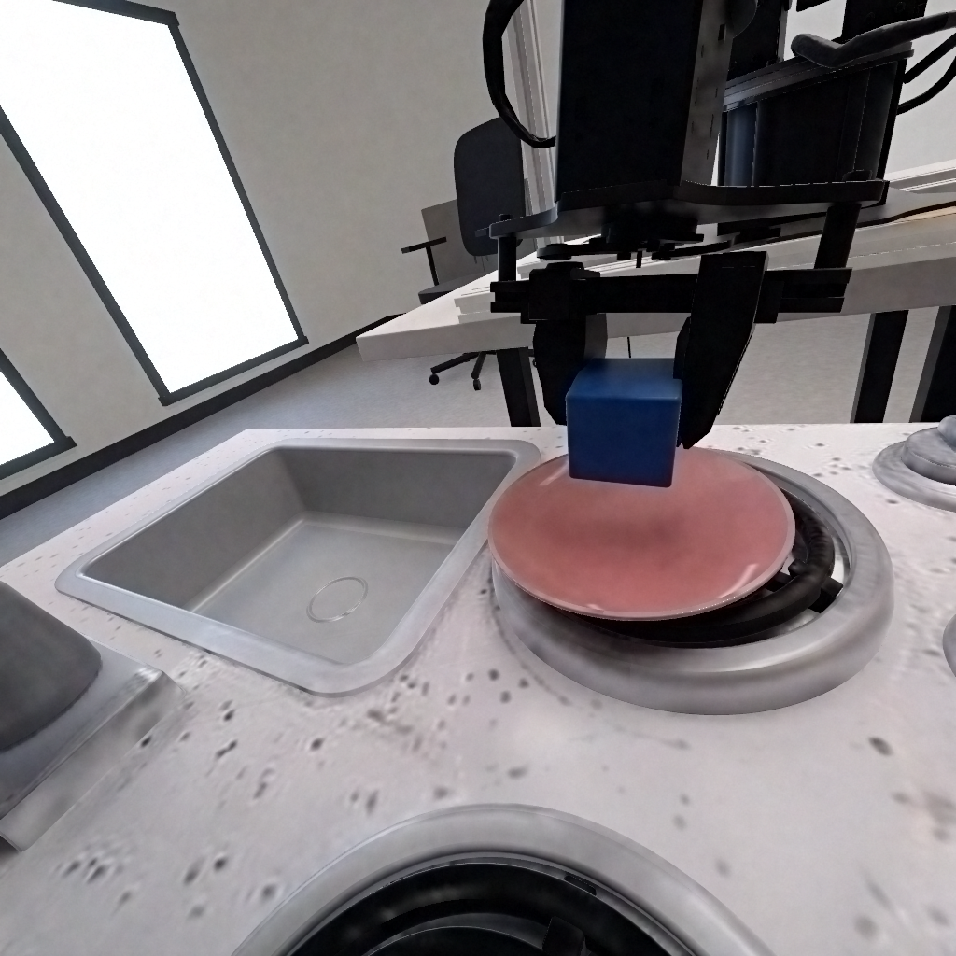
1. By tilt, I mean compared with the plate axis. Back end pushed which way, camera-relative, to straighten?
Away from the camera.
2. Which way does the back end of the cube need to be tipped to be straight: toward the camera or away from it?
The back end needs to be tipped away from the camera.
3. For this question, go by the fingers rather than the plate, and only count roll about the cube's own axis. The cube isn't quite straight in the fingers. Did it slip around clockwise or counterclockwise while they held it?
It slipped around counterclockwise, 9 degrees.
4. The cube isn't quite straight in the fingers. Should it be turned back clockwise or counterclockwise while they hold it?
It should be turned back clockwise, 9 degrees.
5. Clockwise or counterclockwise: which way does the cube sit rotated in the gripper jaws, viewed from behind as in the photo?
Counterclockwise
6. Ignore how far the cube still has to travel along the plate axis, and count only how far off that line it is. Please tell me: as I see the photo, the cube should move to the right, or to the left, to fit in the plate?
To the left
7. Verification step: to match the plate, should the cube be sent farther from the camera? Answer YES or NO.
NO
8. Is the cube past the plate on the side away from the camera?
Yes
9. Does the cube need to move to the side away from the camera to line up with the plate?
No
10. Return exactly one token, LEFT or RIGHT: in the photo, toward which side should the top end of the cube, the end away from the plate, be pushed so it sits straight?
LEFT
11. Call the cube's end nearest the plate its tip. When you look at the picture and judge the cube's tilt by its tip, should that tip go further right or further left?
The tip should go further right.
